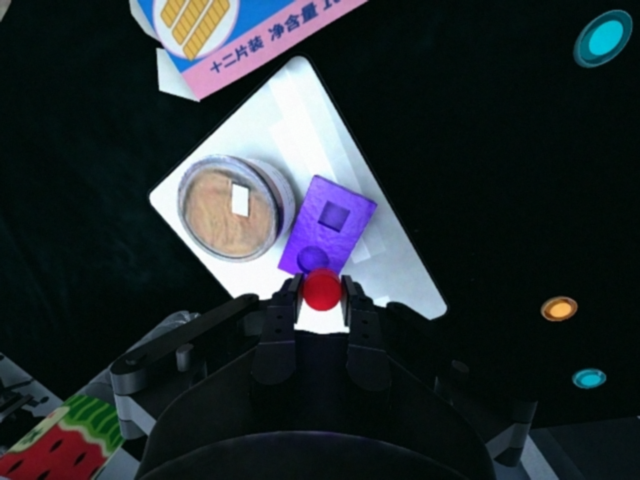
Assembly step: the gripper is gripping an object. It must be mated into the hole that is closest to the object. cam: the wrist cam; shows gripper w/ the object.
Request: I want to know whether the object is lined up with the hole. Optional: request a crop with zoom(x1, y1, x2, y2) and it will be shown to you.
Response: zoom(270, 220, 380, 330)
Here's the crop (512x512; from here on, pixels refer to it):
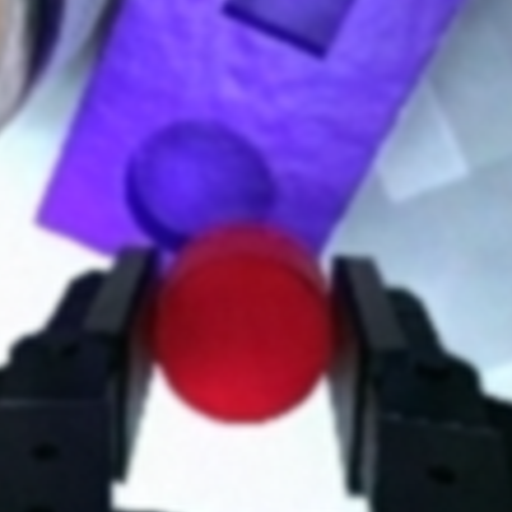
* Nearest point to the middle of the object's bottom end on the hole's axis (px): (163, 285)
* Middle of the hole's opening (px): (198, 191)
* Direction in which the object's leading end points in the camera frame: [0.03, -0.18, 0.98]
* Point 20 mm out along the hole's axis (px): (181, 237)
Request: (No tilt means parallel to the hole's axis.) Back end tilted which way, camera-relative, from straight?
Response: Toward the camera.
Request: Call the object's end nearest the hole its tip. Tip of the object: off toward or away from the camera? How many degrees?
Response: Away, 11°
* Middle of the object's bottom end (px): (244, 305)
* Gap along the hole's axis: 37 mm
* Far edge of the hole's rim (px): (180, 256)
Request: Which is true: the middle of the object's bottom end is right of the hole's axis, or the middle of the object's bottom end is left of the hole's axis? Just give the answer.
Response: Right
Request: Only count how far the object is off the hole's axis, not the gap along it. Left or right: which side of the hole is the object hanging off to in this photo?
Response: right
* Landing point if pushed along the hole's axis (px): (264, 208)
